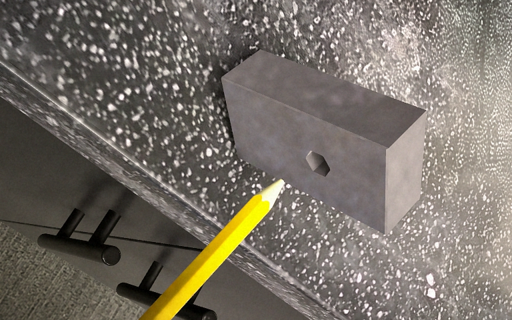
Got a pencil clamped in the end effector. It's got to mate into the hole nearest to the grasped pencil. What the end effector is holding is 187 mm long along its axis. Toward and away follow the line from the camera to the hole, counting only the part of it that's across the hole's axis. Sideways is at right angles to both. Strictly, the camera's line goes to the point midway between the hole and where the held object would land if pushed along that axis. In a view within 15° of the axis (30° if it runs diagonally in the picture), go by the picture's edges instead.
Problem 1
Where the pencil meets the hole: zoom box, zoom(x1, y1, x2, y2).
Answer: zoom(220, 70, 370, 220)
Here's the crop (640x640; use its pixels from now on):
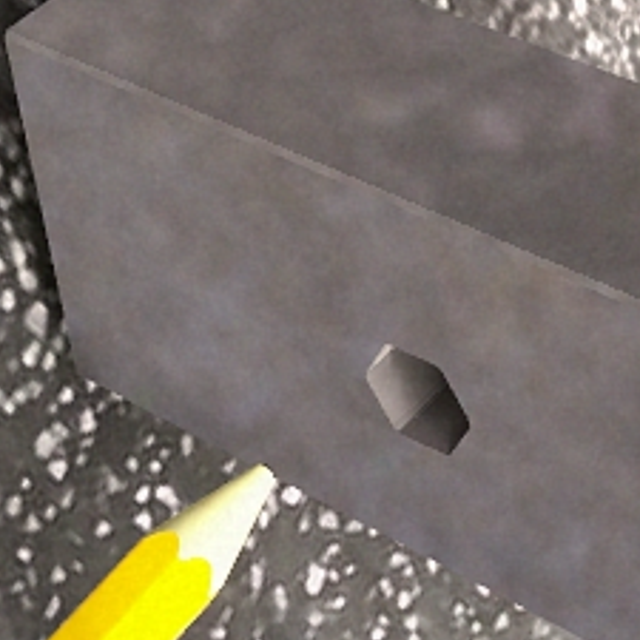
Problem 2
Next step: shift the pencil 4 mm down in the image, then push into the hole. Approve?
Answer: Not yet. Swing the pencil's rear end 5 degrees up in the image and 8 degrees closer to the camera, pivoting on its leading end. Then make that move, and push it straight in.
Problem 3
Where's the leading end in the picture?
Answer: (268, 469)
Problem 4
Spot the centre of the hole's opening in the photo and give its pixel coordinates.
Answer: (417, 400)
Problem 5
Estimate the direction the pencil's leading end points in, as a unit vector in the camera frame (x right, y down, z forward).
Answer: [0.64, -0.67, 0.37]
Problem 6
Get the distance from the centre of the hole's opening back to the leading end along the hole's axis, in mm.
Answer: 15
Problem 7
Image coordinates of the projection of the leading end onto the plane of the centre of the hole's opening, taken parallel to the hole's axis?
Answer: (387, 362)
